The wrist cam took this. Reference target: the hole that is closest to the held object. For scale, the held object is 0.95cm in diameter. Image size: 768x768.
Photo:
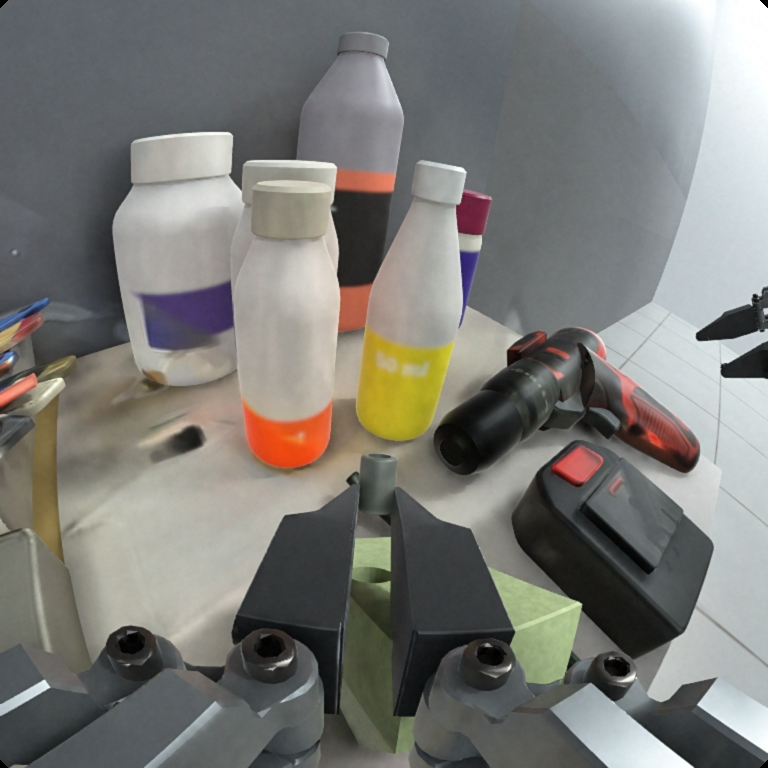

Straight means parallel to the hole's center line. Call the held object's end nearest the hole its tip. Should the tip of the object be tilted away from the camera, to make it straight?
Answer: No
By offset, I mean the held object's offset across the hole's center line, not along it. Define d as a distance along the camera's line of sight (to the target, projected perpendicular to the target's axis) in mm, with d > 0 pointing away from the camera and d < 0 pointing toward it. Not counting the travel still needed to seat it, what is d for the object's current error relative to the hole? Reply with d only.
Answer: 5
